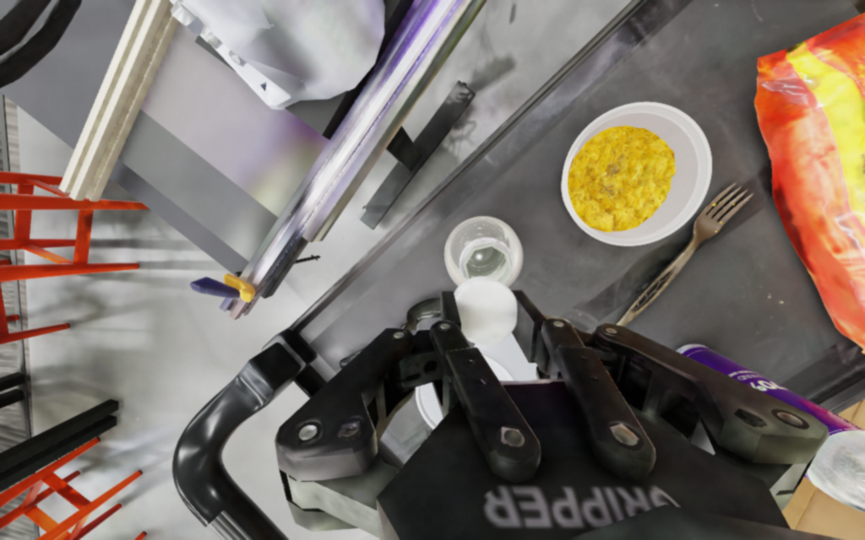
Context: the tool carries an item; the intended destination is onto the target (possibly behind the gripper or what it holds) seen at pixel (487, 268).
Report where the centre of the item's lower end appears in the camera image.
[481, 307]
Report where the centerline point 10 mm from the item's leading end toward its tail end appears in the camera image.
[484, 310]
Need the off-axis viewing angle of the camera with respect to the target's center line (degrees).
10
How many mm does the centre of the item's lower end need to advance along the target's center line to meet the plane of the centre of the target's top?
Unclear when looking along the axis: probably 2 to 21 mm. A side view would settle it.
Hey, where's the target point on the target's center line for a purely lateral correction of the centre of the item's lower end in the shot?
[489, 272]
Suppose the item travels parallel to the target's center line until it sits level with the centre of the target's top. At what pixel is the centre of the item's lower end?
[480, 299]
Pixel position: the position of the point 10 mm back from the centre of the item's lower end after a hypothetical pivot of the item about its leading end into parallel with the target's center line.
[482, 312]
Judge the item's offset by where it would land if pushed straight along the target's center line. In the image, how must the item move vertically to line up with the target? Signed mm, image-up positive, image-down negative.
+19.4 mm
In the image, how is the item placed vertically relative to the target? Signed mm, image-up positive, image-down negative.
-19.4 mm
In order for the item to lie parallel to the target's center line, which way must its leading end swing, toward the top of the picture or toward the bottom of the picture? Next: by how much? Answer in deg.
5° up
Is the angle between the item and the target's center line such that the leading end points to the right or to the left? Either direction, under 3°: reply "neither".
Left
